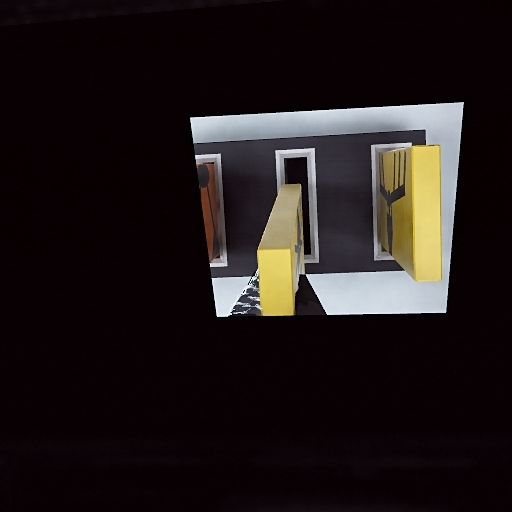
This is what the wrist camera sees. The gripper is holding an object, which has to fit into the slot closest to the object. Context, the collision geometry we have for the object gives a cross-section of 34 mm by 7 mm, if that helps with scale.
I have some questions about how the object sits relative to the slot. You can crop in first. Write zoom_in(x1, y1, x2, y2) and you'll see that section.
zoom_in(110, 80, 380, 350)
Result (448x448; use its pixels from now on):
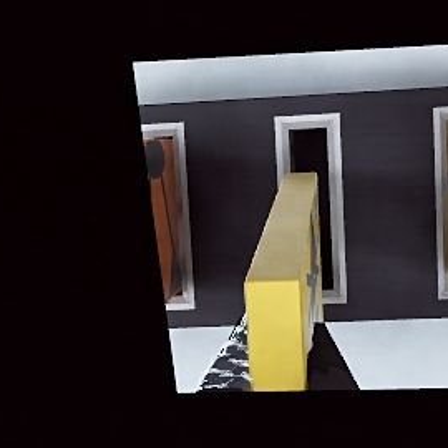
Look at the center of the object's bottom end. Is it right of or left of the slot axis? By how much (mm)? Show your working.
Leading end at (303, 251), slot at (311, 211)
Gap along the axis ≈ 4.8 mm
Pushed straight in, it lands at (304, 248)
Its miss has a component of 6.1 px left
Scale that way ≈ 4.56 px/mm
Offset = 6.1 / 4.56 = 1.3 mm
Answer: 1.3 mm left
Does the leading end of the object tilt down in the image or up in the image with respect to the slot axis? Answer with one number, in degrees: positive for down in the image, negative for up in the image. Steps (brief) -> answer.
Leading end at (303, 251)
50 mm back along its center line: (293, 316)
If it were straight, that would be at (295, 282)
The difference has a component of 34.6 px down in the image
At about 5.94 px/mm, that's 34.6 / 5.94 = 5.8 mm
Its tail end leans asin(5.8 / 50) = 7° that way, so its leading end points up in the image
Answer: -7
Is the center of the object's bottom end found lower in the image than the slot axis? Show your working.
Leading end at (303, 251), slot at (311, 211)
Gap along the axis ≈ 4.8 mm
Pushed straight in, it lands at (304, 248)
Its miss has a component of 37.9 px down in the image
Scale that way ≈ 4.55 px/mm
Offset = 37.9 / 4.55 = 8.3 mm
Answer: yes
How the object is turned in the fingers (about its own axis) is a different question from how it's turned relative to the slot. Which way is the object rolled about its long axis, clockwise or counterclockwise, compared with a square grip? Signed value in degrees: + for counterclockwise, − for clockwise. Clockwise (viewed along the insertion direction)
0
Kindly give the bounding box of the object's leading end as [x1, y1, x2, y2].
[283, 171, 323, 326]
